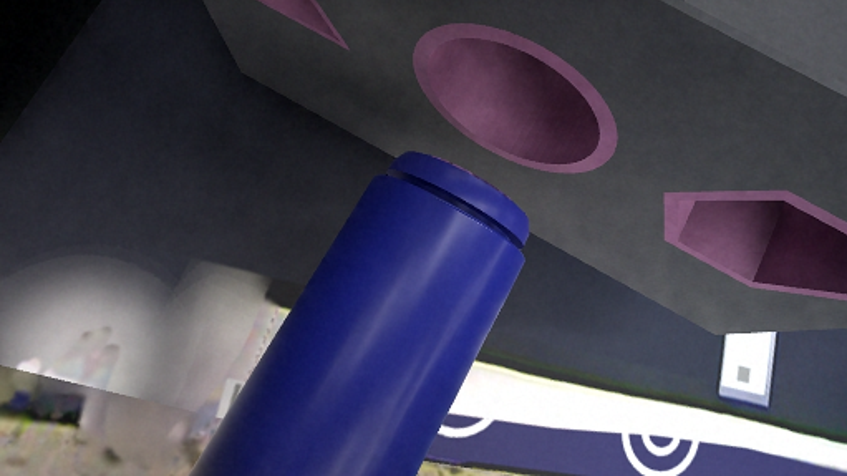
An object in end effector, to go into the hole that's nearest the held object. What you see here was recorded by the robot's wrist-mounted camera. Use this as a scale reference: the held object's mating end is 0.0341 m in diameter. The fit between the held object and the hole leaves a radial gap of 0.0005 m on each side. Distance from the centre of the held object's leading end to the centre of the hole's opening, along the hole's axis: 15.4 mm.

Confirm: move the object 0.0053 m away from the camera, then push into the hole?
Not yet. That move goes the wrong way. Swing the object's tail end 8° toward the camera, pivoting on its leading end. Shift the object 0.0053 m toward the camera. Then guide it straight in.

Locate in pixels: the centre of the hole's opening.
(508,108)

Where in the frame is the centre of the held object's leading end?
(467,186)

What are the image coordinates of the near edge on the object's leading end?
(476,171)

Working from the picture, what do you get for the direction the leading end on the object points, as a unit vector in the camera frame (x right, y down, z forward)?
[0.49, -0.87, 0.08]

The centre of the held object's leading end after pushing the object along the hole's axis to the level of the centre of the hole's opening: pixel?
(504,121)
